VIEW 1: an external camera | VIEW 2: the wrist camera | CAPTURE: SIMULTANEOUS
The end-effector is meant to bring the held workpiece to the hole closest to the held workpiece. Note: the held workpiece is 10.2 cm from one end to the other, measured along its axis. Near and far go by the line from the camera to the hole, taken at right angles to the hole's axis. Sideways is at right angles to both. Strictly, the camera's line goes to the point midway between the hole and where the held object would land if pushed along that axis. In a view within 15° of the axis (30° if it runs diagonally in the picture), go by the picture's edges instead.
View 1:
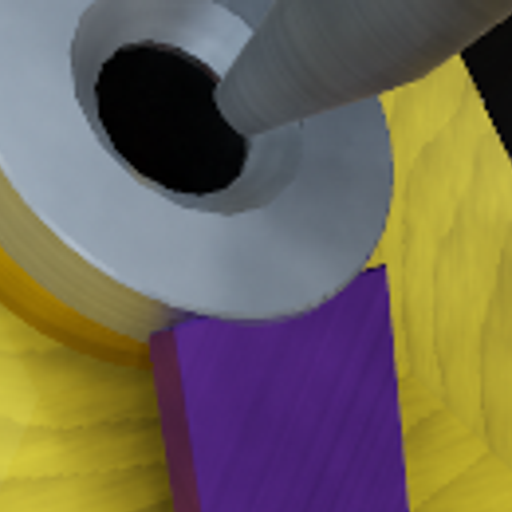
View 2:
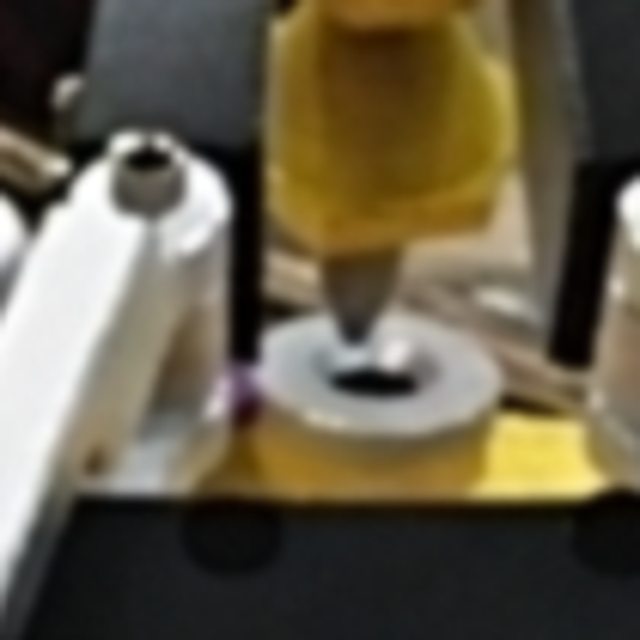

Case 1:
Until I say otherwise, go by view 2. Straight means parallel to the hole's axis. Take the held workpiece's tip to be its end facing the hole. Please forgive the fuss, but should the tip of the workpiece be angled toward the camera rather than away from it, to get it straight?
Yes
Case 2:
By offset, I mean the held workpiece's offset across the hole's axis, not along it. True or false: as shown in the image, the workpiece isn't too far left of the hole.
False
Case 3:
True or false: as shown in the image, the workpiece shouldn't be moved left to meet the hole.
True
